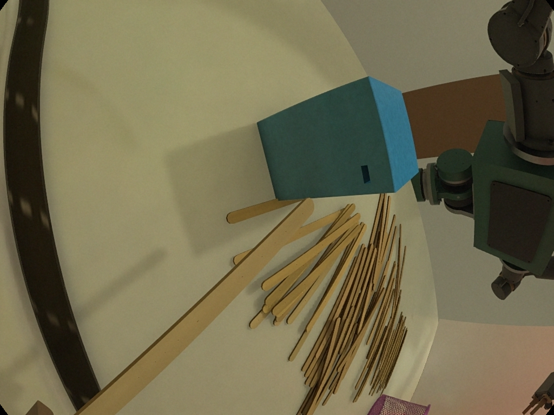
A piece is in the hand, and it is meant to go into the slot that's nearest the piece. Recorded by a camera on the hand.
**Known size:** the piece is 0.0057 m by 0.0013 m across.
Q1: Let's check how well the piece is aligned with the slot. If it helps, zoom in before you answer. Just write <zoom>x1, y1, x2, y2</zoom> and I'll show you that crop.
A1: <zoom>230, 110, 420, 300</zoom>
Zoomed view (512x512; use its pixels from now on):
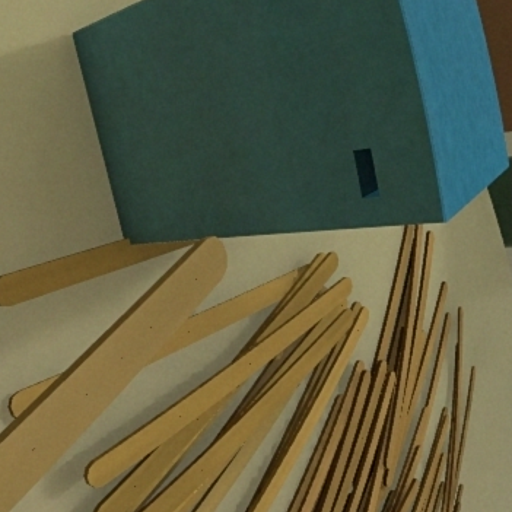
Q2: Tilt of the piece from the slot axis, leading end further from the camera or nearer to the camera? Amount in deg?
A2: 2° further
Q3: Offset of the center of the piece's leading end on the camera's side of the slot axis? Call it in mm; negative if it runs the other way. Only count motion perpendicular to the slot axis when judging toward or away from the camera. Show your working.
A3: Leading end at (220, 248), slot at (366, 173)
Gap along the axis ≈ 27.7 mm
Pushed straight in, it lands at (322, 199)
Its miss has a component of 51.1 px further from the camera
Scale that way ≈ 5.51 px/mm
Offset = 51.1 / 5.51 = 9.3 mm
Answer: -9.3
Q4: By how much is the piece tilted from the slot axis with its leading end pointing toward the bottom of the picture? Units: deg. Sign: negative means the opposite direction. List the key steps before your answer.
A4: Leading end at (220, 248)
30 mm back along its center line: (75, 400)
If it were straight, that would be at (32, 337)
The difference has a component of 75.1 px toward the bottom of the picture
At about 10.38 px/mm, that's 75.1 / 10.38 = 7.2 mm
Its tail end leans asin(7.2 / 30) = 14° that way, so its leading end points toward the top of the picture
Answer: -14
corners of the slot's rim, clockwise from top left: (352, 150), (370, 147), (379, 196), (362, 198)
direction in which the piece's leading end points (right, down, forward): [0.56, -0.50, 0.66]
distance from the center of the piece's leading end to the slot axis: 9.3 mm
